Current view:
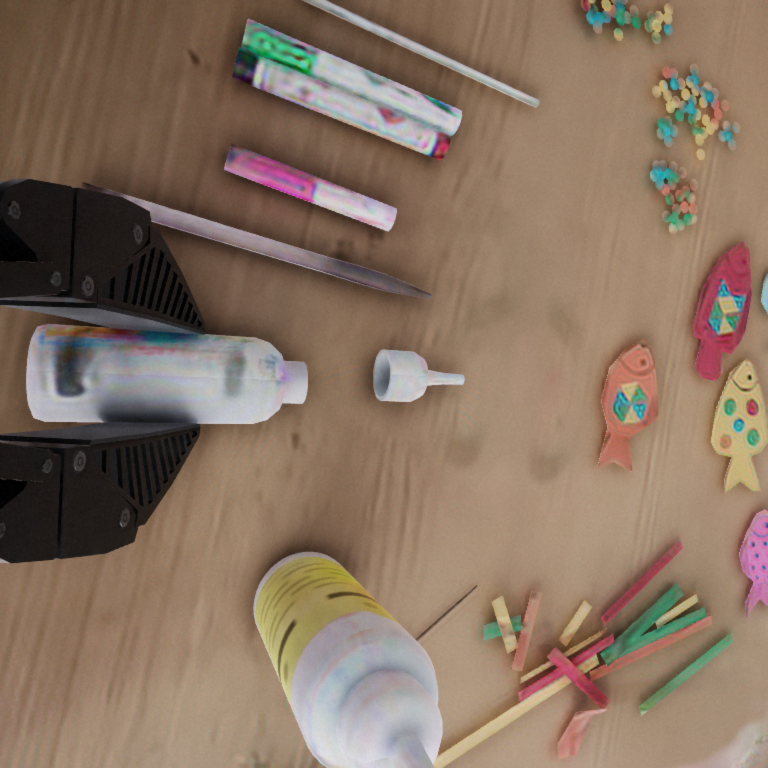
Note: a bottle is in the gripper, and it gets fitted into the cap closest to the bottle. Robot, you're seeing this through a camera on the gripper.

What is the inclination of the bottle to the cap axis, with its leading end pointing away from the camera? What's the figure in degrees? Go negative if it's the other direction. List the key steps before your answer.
If it were straight, the bottle would be seen about 76° from end-on
It's seen about 75° from end-on
Its back end leans 76 - 75 = 1° closer to the camera, so its leading end points farther from the camera
Answer: 1

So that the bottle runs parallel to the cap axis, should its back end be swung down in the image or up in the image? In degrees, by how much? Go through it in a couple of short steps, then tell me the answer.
Leading end at (302, 382)
50 mm back along its center line: (157, 377)
If it were straight, that would be at (157, 375)
The difference has a component of 1.6 px down in the image
At about 2.96 px/mm, that's 1.6 / 2.96 = 0.5 mm
Its back end leans asin(0.5 / 50) = 1° that way, so its leading end points up in the image
Answer: Up, 1°
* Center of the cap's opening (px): (381, 375)
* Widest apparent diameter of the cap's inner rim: 44 px
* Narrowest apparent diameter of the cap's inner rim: 16 px
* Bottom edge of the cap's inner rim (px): (380, 397)
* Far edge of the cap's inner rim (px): (374, 374)
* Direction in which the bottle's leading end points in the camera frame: [0.92, 0.04, 0.38]
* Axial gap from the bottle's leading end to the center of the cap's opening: 30.5 mm
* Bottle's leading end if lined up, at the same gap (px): (304, 370)
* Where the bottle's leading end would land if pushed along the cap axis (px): (379, 386)
